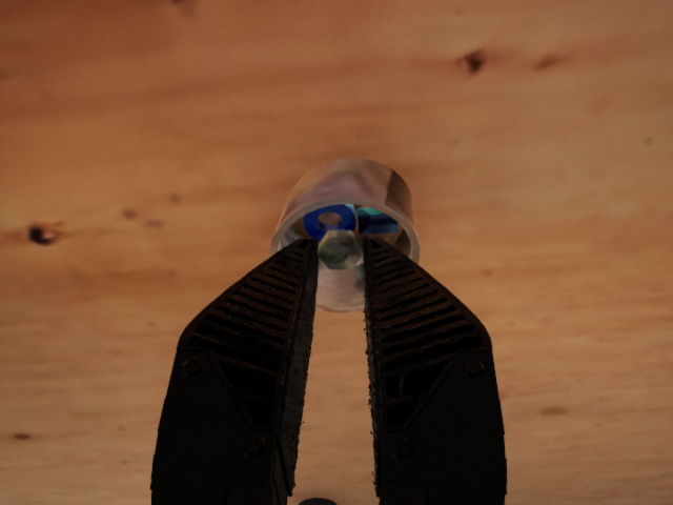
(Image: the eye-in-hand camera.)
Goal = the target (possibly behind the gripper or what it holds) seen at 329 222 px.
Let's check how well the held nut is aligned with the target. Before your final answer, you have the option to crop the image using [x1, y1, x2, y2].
[260, 150, 410, 300]
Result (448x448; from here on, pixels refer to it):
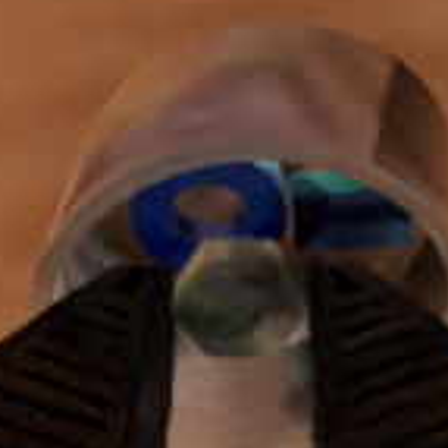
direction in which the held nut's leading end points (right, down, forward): [0.03, -0.71, 0.70]
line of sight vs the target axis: 38°
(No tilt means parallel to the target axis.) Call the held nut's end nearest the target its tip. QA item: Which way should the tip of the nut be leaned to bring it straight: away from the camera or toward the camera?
The tip should be leaned 5° away from the camera.
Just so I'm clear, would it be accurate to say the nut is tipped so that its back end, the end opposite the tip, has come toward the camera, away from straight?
No
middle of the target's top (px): (209, 216)
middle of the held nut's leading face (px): (240, 281)
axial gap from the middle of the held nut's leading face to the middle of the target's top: 7 mm
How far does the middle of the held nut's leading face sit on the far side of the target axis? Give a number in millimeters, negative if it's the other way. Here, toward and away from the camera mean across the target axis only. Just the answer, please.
2
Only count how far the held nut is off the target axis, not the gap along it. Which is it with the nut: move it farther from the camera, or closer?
Move it closer to the camera, 2 mm.
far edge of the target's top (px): (208, 278)
